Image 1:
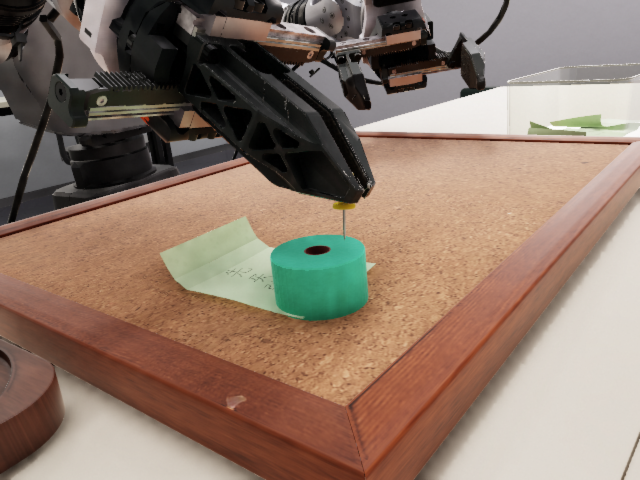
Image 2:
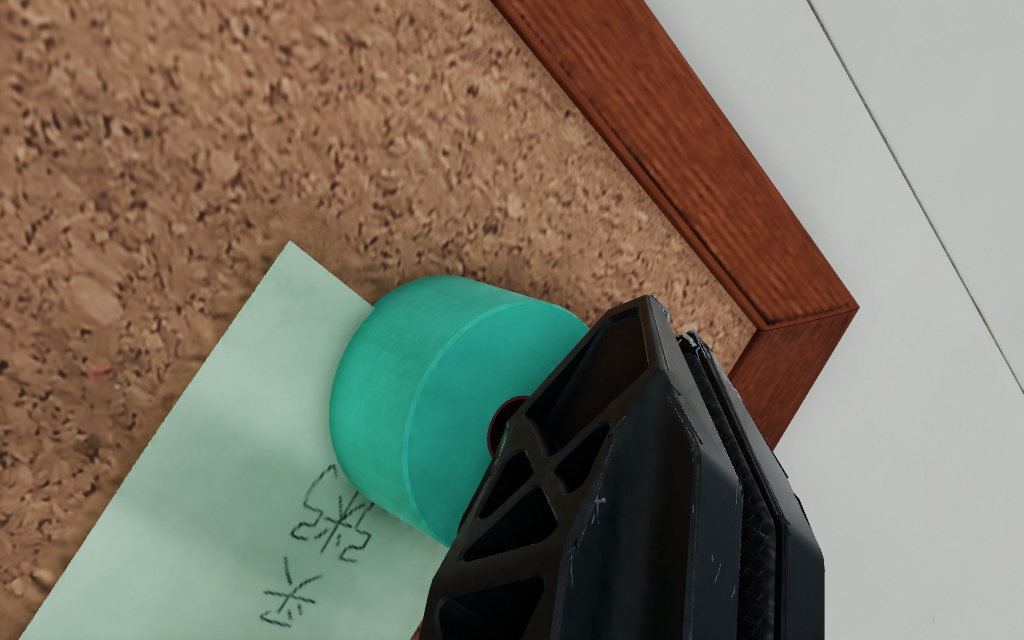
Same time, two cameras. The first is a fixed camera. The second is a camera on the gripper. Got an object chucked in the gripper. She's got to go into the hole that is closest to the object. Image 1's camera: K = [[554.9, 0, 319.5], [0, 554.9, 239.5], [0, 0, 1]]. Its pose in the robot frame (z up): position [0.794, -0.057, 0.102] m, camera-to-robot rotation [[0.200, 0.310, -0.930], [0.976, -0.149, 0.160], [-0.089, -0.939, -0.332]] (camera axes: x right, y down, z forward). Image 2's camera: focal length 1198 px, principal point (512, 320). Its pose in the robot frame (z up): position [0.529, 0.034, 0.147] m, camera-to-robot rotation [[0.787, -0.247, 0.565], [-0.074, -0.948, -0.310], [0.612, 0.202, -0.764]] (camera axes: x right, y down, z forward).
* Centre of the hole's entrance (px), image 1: (317, 250)
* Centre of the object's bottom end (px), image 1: (344, 240)
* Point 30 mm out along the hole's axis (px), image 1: (309, 167)
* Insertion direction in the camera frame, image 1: [0.09, 0.94, 0.33]
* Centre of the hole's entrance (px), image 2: (517, 431)
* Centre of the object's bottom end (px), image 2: (550, 361)
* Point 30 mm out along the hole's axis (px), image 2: (687, 507)
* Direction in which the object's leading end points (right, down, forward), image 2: [-0.48, -0.15, 0.86]
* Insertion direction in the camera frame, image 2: [-0.61, -0.20, 0.76]
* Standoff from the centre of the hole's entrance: 3.4 mm
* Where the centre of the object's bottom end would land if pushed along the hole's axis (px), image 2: (533, 355)
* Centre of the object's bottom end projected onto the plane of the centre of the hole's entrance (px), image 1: (345, 249)

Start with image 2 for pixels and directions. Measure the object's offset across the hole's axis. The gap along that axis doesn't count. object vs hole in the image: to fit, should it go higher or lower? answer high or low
low

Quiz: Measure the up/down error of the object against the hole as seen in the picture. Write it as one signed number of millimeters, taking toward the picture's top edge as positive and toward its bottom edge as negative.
+9.8 mm

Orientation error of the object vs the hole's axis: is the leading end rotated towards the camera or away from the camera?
Away

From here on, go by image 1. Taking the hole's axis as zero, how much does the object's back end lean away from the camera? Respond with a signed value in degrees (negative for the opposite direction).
9

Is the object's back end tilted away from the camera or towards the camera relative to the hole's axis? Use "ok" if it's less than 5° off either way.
Away
